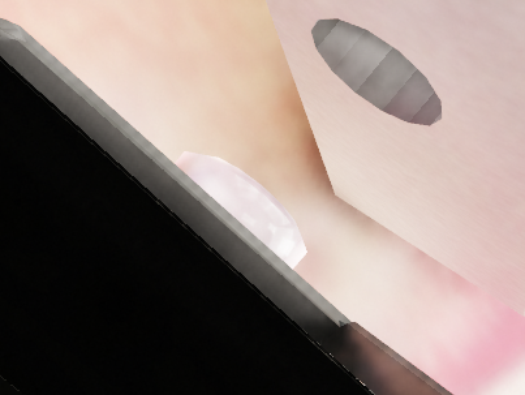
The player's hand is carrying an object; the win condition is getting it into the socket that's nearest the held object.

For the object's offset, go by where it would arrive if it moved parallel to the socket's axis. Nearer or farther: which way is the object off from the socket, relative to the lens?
Nearer
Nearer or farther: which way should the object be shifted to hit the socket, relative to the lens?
Farther
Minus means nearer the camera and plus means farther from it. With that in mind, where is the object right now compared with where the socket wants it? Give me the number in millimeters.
-12.9 mm
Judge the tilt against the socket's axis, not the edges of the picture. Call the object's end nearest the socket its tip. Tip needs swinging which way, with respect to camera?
Toward the camera.
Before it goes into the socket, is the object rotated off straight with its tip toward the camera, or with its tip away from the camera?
It's rotated with its tip away from the camera.
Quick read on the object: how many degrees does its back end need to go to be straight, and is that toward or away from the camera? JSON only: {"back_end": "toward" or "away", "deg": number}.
{"back_end": "away", "deg": 4}
